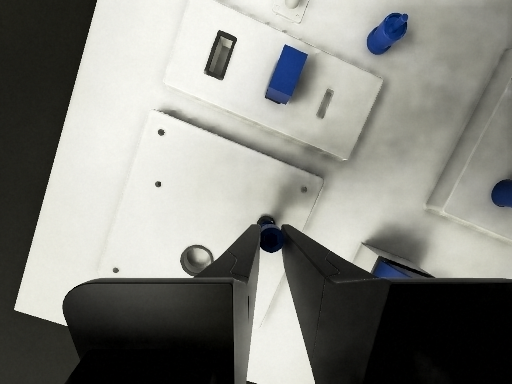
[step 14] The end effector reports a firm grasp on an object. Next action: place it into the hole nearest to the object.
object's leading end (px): [267, 226]
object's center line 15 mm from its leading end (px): [269, 233]
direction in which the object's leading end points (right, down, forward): [-0.01, -0.06, 1.00]
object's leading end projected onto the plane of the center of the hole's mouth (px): [267, 226]
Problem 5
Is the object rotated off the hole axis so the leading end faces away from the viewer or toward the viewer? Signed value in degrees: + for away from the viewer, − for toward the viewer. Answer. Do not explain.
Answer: 5
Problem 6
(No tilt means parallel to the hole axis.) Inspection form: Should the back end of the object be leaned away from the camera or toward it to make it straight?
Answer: The back end should be leaned 5° away from the camera.
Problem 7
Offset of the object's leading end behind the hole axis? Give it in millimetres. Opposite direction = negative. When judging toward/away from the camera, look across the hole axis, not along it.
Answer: 1.1
